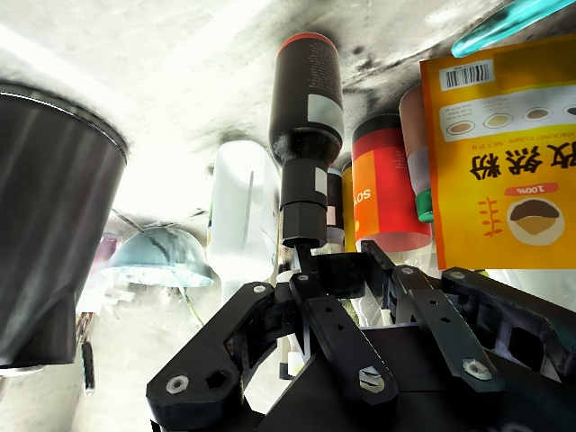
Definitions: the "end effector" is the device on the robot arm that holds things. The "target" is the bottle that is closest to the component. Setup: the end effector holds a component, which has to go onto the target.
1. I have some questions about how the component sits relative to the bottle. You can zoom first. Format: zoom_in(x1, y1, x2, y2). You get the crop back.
zoom_in(240, 190, 410, 360)
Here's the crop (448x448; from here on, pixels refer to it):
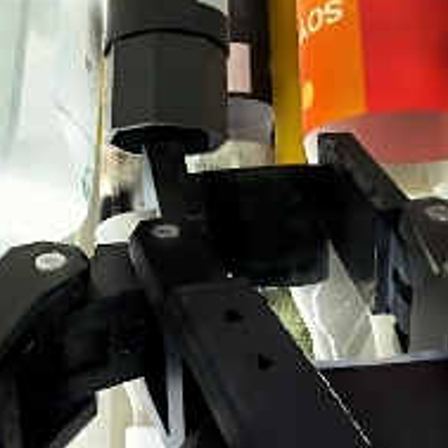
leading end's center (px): (244, 170)
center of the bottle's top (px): (164, 141)
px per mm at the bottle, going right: 4.4
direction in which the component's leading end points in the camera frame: [-0.08, -0.98, 0.18]
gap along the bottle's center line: 6.3 mm
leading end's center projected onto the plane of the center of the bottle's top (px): (243, 142)
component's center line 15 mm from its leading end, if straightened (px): (246, 238)

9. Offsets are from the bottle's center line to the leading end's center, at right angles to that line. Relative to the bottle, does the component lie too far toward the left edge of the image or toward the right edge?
It lies too far toward the right edge.

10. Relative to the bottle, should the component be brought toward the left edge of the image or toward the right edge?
It should be brought toward the left edge.

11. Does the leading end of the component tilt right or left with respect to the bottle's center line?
left

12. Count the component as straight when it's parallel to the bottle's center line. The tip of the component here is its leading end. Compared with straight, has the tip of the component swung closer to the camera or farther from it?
closer
